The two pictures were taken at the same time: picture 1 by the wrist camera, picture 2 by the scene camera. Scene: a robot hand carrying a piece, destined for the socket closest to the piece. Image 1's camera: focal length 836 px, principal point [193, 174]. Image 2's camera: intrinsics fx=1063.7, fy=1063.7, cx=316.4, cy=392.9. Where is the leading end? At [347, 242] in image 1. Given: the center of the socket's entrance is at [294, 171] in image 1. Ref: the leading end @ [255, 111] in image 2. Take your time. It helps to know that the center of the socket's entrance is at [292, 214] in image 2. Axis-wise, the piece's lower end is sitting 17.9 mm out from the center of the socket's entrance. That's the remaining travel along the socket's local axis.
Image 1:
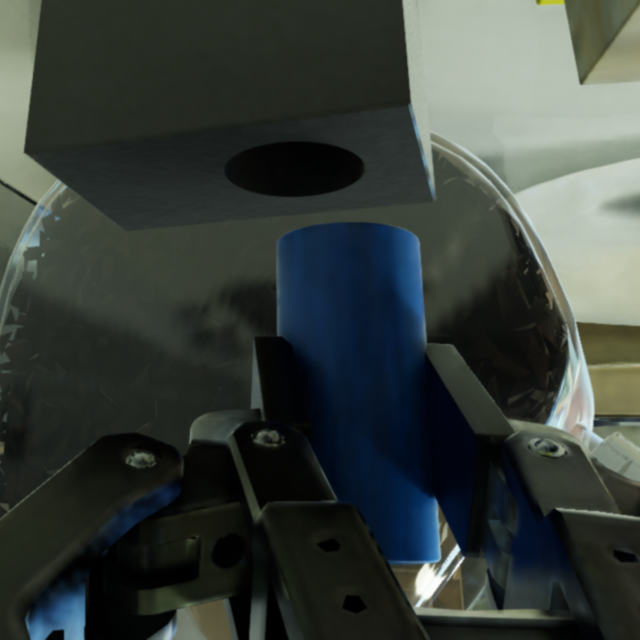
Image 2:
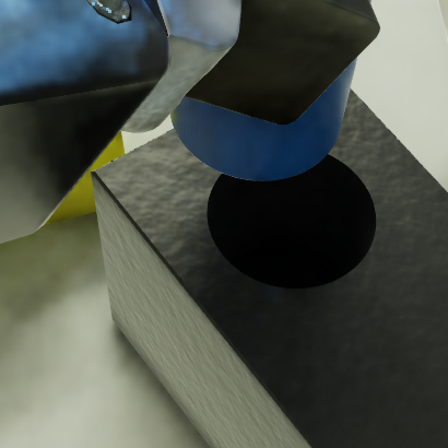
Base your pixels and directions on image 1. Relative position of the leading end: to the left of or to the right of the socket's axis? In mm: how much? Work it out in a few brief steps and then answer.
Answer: Leading end at [347, 242], socket at [294, 171]
Gap along the axis ≈ 17.9 mm
Pushed straight in, it lands at [343, 163]
Its miss has a component of 49.5 px to the right
Scale that way ≈ 4.62 px/mm
Offset = 49.5 / 4.62 = 10.7 mm
Final answer: right, 10.7 mm
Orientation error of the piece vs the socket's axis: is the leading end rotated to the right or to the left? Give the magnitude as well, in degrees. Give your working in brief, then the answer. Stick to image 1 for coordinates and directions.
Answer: Leading end at [347, 242]
30 mm back along its center line: [352, 390]
If it were straight, that would be at [353, 389]
The difference has a component of 1.4 px to the left
At about 5.23 px/mm, that's 1.4 / 5.23 = 0.3 mm
Its tail end leans asin(0.3 / 30) = 1° that way, so its leading end points to the right
Final answer: right, 1°
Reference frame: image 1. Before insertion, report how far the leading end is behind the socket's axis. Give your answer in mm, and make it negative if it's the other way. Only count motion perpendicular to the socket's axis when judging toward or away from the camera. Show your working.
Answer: Image 1: leading end at [347, 242], socket at [294, 171]
Image 2: leading end at [255, 111], socket at [292, 214]
Let g be the gap along the axis, d the offset away from image 1's camera, and s the offset to the right in image 1
s ≈ 10.7 mm
In image 1 it looks 15.0 mm out along the axis: 0.92 g + 0.39 d - 0.01 s = 15.0
In image 2 it looks -8.6 mm across the axis (right is positive): 0.84 d - 0.54 s = -8.6
Solving: g = 17.8 mm, d = -3.4 mm
Final answer: -3.4
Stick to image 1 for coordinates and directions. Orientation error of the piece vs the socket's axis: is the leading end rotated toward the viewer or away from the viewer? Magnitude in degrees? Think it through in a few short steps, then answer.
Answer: If it were straight, the piece would be seen about 72° from end-on
It's seen about 74° from end-on
Its tail end leans 74 - 72 = 2° away from the viewer, so its leading end points toward the viewer
Final answer: toward, 2°
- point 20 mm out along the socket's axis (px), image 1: [295, 257]
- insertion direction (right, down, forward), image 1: [0.03, -0.92, 0.39]
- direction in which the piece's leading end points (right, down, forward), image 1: [0.03, -0.93, 0.36]
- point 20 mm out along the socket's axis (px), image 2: [302, 145]
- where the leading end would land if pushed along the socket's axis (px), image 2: [250, 175]
